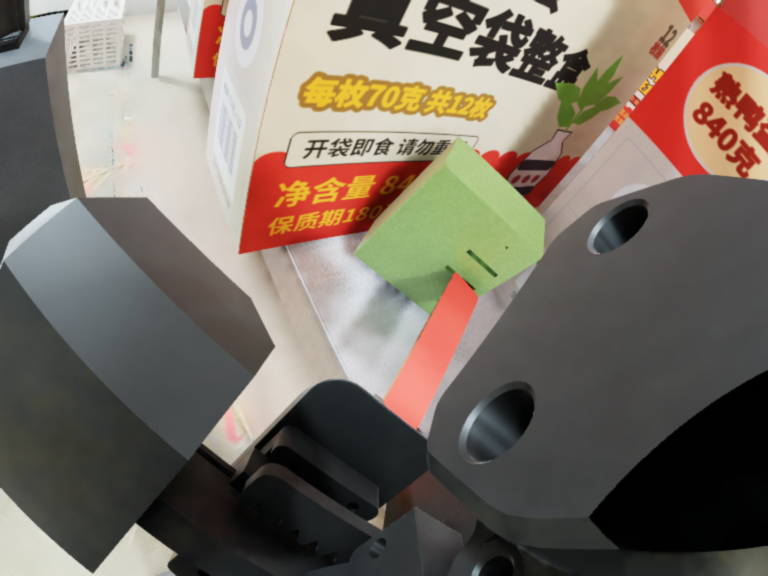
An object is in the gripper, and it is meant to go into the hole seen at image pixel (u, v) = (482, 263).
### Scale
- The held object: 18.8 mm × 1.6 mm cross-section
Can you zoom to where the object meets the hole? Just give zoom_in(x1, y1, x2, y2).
zoom_in(380, 230, 560, 410)
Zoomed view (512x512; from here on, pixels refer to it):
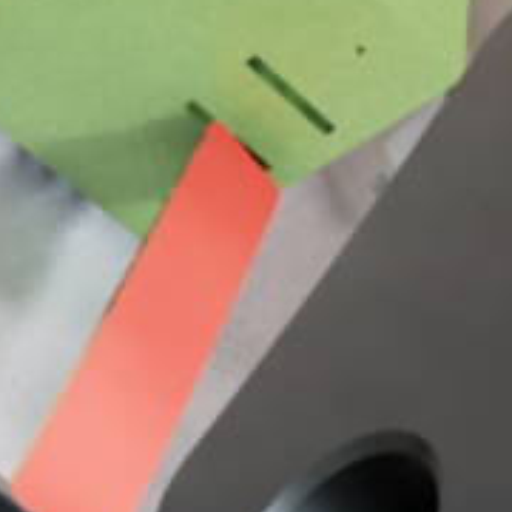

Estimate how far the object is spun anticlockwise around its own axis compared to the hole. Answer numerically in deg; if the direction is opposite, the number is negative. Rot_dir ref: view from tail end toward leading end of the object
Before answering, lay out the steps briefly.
Across its leading end, its midline runs from (212, 118) to (278, 192)
Matched to the hole, that would run from (209, 120) to (281, 190)
So it's rolled about 5° clockwise
So: -5

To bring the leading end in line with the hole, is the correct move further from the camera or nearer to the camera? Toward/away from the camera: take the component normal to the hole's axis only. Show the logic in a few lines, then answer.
Leading end at (246, 155), hole at (291, 95)
Gap along the axis ≈ 3.9 mm
Pushed straight in, it lands at (250, 141)
Its miss has a component of 54.6 px further from the camera
Scale that way ≈ 4.27 px/mm
Offset = 54.6 / 4.27 = 12.8 mm
So: Nearer

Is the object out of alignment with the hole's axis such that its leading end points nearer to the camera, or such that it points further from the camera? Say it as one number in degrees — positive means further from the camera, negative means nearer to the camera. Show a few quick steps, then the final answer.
If it were straight, the object would be seen about 44° from end-on
It's seen about 44° from end-on
Its tail end leans 44 - 44 = 0°
So: 0

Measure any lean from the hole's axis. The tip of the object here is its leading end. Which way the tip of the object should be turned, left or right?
It should be turned to the left.

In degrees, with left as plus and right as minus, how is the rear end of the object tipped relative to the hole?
+6°
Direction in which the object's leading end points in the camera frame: [0.45, -0.63, 0.63]
